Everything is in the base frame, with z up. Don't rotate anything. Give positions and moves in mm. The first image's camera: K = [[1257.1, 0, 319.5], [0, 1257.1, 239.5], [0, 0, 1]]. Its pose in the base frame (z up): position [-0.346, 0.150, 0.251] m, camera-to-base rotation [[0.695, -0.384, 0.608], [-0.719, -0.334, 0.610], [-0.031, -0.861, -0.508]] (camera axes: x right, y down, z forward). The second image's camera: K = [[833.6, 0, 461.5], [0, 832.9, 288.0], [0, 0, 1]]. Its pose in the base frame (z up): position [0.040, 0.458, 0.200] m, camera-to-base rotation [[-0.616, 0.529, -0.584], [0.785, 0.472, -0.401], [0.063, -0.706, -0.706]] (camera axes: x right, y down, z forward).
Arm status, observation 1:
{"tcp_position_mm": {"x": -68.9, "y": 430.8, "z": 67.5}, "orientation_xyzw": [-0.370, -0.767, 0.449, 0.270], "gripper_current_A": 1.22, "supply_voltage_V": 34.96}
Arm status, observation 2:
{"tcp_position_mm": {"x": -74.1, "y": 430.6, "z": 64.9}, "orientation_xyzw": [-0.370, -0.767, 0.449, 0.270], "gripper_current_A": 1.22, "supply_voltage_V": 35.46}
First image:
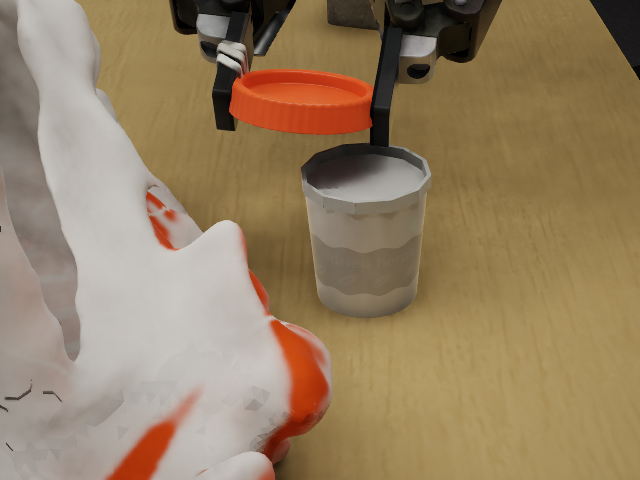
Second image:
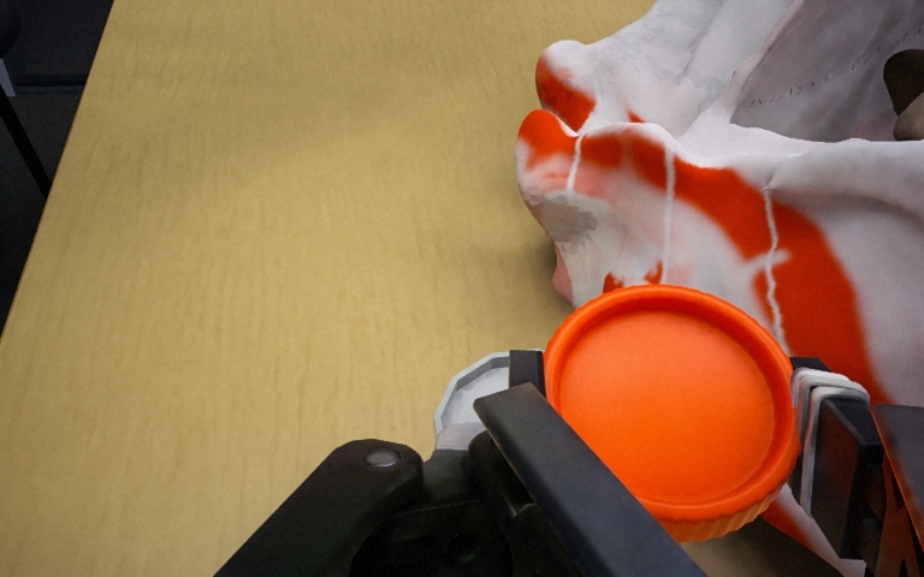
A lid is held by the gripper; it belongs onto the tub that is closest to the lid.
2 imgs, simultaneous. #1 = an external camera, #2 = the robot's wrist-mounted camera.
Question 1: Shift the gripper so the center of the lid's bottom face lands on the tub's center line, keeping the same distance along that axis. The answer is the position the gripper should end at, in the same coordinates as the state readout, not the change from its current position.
{"x": -67.1, "y": 408.0, "z": 64.9}

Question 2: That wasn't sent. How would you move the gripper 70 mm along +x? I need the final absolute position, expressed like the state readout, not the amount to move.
{"x": -4.1, "y": 430.6, "z": 64.9}
